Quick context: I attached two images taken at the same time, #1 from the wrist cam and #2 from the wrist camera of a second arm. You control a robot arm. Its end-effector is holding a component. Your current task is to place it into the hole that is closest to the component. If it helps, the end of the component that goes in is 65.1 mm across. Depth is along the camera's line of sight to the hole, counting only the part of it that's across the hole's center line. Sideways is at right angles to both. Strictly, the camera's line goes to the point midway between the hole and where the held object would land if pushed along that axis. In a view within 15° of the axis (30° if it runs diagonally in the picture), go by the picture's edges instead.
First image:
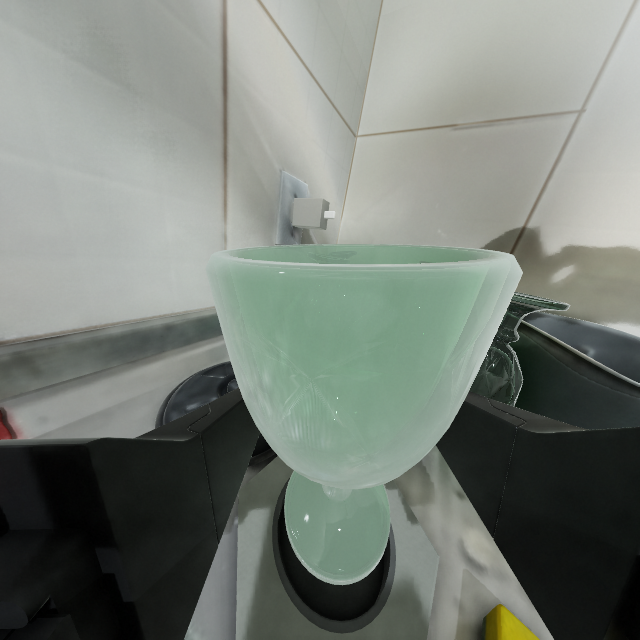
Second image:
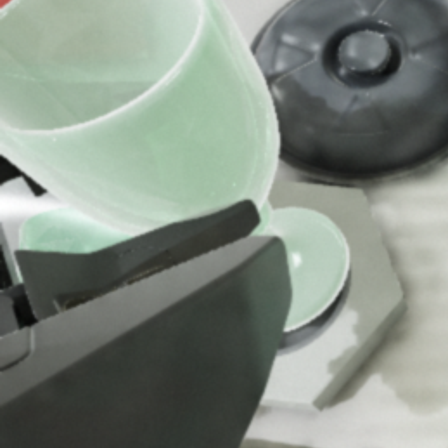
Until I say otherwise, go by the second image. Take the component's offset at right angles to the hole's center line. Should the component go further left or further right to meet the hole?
left
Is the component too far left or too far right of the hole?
right
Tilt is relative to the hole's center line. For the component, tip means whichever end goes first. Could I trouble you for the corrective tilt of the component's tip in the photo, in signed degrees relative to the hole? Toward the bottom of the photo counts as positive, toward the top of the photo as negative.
-7°
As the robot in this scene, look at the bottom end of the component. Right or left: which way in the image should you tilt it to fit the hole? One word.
left
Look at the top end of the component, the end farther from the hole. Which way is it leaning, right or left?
Left
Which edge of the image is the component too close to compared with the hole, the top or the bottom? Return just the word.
top
